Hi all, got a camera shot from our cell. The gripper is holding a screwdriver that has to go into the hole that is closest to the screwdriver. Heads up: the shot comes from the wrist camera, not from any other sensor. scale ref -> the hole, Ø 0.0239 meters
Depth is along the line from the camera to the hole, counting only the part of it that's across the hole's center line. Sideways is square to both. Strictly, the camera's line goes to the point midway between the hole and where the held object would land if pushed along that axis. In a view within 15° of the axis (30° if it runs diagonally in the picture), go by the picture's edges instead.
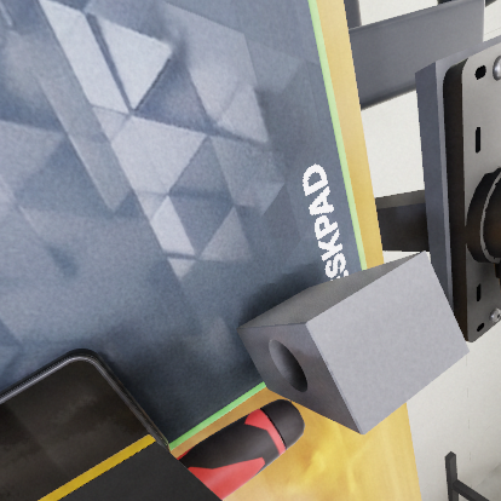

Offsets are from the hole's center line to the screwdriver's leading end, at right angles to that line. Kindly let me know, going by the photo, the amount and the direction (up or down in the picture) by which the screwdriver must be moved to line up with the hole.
Up, 16.5 mm
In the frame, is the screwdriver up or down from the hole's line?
It's down from the line in the frame.
